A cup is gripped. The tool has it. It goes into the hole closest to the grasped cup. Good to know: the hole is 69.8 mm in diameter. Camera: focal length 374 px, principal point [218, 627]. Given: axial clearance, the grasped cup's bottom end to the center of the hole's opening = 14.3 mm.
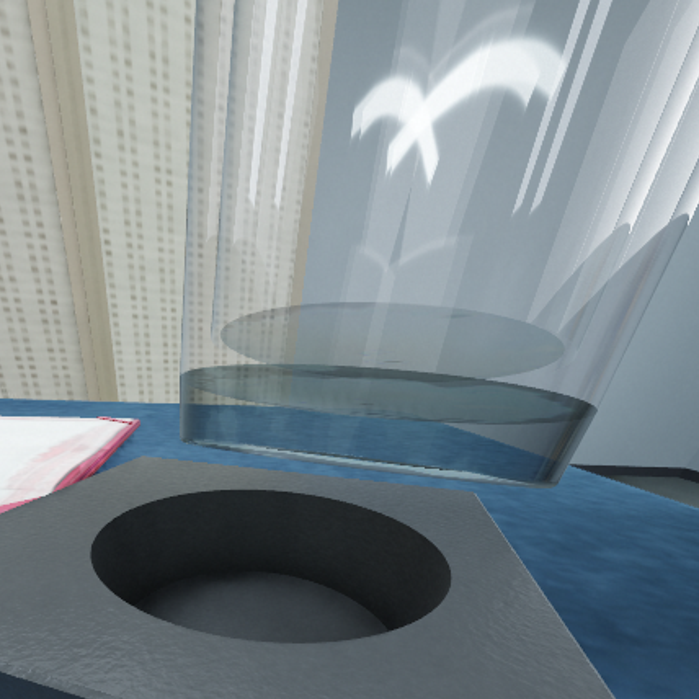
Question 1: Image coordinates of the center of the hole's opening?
[265, 538]
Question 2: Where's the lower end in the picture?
[347, 461]
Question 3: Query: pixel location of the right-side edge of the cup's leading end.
[531, 483]
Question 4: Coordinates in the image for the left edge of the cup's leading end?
[187, 441]
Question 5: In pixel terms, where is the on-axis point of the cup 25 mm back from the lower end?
[386, 298]
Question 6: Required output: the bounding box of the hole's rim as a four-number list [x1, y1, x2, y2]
[90, 489, 449, 642]
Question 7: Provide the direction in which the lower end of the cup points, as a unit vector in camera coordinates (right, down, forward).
[-0.10, 0.88, 0.45]
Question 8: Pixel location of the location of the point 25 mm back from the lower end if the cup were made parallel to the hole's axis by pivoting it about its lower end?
[382, 291]
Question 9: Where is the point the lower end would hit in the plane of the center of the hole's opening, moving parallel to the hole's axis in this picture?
[332, 530]
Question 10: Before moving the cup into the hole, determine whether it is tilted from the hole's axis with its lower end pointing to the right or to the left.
Left
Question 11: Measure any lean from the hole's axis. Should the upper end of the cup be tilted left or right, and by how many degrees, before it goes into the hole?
Left, 3 degrees
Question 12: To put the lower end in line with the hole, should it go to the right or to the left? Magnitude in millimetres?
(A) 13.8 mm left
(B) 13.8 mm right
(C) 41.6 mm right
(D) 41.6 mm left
A
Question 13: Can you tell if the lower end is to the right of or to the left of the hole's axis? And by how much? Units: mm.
13.8 mm right
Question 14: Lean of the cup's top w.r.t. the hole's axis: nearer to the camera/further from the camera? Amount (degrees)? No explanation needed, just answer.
10° further
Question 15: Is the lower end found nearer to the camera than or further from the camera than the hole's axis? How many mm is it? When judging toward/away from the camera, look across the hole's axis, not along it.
8.6 mm further
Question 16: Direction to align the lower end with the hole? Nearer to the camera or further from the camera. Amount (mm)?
8.6 mm nearer
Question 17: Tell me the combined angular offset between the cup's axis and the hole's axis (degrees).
10
